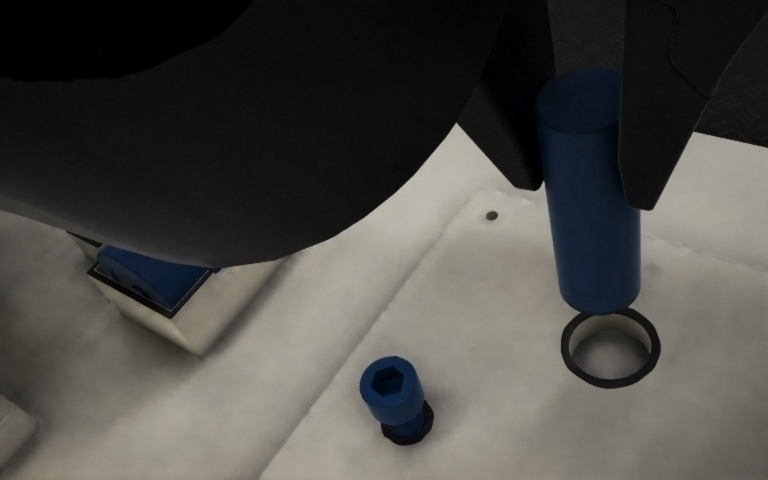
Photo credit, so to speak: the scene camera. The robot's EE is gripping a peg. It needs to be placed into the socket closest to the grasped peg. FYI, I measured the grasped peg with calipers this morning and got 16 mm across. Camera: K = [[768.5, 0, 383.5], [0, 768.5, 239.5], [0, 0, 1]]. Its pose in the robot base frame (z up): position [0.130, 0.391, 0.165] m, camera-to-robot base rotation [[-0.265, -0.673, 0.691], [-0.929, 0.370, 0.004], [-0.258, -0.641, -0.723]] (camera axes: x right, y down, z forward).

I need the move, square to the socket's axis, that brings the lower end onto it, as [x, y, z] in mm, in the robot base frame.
[1.8, -1.8, 0.0]
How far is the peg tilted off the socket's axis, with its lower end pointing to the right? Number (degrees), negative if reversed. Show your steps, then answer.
Lower end at (599, 284)
30 mm back along its center line: (591, 180)
If it were straight, that would be at (589, 180)
The difference has a component of 1.9 px to the right
At about 5.97 px/mm, that's 1.9 / 5.97 = 0.3 mm
Its top leans asin(0.3 / 30) = 1° that way, so its lower end points to the left
Answer: -1
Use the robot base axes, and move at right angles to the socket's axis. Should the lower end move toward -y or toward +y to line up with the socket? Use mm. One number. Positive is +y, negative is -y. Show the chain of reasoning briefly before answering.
Move to the right ≈ 1.0 mm, along [-0.38, -0.92, 0.00]
Move away from the viewer ≈ 2.4 mm, along [0.92, -0.38, 0.00]
y: 1.0 × -0.92 + 2.4 × -0.38 = -1.8 mm
Answer: -1.8
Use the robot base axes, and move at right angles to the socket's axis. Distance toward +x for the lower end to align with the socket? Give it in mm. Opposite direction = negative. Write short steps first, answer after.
Move to the right ≈ 1.0 mm, along [-0.38, -0.92, 0.00]
Move away from the viewer ≈ 2.4 mm, along [0.92, -0.38, 0.00]
x: 1.0 × -0.38 + 2.4 × 0.92 = 1.8 mm
Answer: 1.8
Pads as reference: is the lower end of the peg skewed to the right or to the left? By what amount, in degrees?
left, 1 degree
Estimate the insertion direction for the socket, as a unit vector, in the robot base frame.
[0.00, 0.00, -1.00]
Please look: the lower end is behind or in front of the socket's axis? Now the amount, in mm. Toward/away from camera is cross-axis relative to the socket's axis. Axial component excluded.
in front, 2.4 mm
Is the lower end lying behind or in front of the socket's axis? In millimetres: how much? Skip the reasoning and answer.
in front, 2.4 mm
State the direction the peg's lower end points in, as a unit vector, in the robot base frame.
[0.01, 0.01, -1.00]
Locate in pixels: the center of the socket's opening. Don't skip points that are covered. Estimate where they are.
(609, 344)
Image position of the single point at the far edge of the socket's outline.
(606, 311)
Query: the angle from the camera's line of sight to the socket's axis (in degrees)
33 degrees
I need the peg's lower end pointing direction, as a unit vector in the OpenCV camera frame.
[0.25, 0.64, 0.73]
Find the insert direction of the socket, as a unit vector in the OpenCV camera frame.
[0.26, 0.64, 0.72]
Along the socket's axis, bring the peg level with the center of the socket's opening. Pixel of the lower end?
(605, 353)
